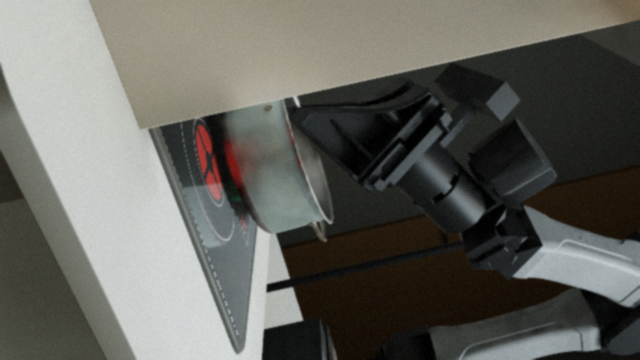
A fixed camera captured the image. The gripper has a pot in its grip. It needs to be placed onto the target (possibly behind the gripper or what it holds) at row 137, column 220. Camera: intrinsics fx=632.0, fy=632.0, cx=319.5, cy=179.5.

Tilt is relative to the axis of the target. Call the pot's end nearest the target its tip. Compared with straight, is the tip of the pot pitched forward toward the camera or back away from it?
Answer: The tip is pitched back away from the camera.

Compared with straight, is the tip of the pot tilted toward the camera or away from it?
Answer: The tip is tilted 3° away from the camera.

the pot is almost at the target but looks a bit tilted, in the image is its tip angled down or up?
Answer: its tip is angled down.

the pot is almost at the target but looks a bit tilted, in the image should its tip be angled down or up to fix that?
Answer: its tip should be angled up.

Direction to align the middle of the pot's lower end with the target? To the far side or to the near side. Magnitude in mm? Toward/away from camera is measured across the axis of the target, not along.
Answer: Unclear from this view: probably between 19 mm to the near side and 4 mm to the near side. A closer look or another angle would help.

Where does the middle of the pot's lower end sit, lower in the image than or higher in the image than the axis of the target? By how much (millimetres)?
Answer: 28 mm lower

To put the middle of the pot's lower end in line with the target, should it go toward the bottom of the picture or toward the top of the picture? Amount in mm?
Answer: 28 mm up

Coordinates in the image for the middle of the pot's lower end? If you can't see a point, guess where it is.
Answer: (244, 168)

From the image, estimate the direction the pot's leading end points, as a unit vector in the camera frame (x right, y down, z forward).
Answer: [-0.95, 0.30, 0.12]

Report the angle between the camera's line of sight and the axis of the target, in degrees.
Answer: 78

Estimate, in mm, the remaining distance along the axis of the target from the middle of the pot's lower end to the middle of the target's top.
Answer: 9 mm

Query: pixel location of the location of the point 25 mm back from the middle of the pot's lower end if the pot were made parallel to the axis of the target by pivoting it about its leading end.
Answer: (275, 161)

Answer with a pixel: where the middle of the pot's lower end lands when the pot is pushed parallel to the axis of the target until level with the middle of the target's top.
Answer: (233, 171)
